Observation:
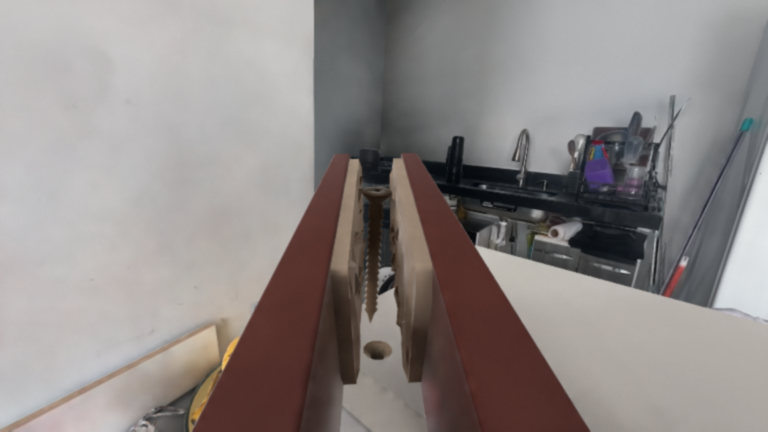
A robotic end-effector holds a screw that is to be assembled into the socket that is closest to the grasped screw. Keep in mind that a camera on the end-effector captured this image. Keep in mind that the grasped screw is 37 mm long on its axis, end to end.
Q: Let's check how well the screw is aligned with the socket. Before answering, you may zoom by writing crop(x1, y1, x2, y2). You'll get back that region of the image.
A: crop(290, 180, 490, 380)
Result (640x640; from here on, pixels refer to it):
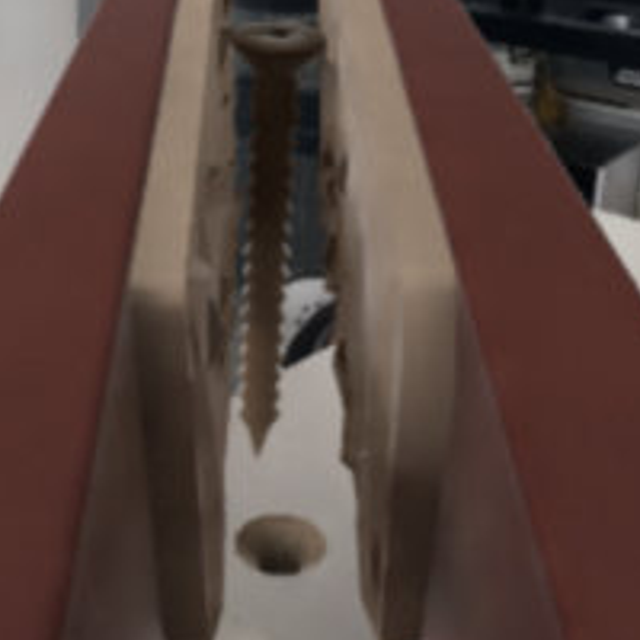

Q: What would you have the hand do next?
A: Swing the screw's back end 5.5° farther from the camera, pivoting on its lower end. Shift the screw 2 mm right and 2 mm closer to the camera. Then push it straight in.

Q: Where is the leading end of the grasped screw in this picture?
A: (256, 459)

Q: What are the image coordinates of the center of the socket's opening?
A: (280, 543)

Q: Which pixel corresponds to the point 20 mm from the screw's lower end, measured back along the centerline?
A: (267, 244)

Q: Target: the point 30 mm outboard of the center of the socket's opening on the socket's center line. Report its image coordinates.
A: (299, 201)

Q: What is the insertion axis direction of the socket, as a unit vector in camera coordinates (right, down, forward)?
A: [-0.05, 0.97, 0.24]

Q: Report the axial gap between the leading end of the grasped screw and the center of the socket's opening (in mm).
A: 7

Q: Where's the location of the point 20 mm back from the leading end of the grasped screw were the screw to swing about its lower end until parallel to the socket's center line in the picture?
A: (267, 233)

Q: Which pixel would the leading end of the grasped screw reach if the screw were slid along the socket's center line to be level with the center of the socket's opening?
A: (253, 528)

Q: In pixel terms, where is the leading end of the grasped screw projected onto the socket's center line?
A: (284, 473)
